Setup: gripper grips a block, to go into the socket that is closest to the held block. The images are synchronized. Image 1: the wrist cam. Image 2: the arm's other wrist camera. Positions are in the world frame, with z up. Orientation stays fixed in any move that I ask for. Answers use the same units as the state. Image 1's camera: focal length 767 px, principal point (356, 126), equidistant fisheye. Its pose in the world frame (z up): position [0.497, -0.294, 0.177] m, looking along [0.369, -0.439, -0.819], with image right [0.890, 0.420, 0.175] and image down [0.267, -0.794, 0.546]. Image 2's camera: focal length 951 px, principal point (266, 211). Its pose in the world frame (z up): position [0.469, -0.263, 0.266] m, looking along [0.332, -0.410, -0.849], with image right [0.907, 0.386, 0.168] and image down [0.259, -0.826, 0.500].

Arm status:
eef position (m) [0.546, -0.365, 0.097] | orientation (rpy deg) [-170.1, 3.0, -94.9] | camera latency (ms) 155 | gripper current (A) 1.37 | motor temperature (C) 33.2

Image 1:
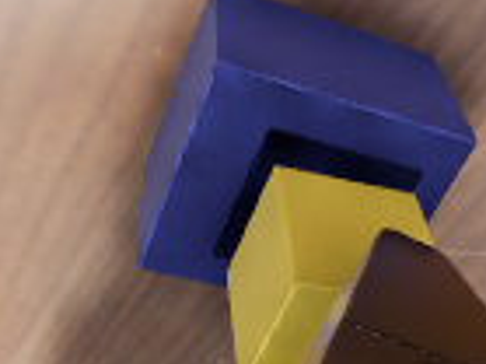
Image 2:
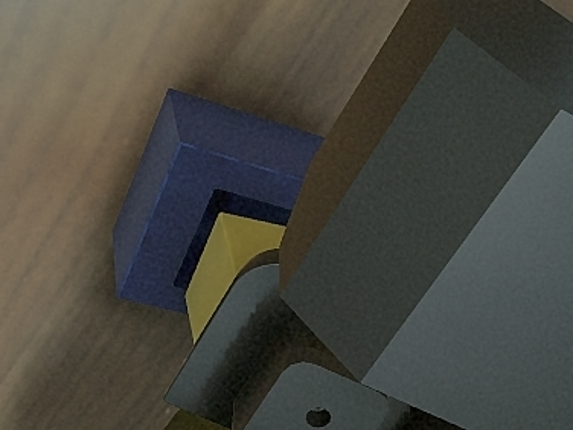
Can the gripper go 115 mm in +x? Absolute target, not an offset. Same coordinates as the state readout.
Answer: [0.661, -0.365, 0.097]

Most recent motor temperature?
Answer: 33.2 C

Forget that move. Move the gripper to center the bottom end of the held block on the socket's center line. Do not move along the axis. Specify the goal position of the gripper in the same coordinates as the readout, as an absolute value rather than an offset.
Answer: [0.546, -0.365, 0.097]
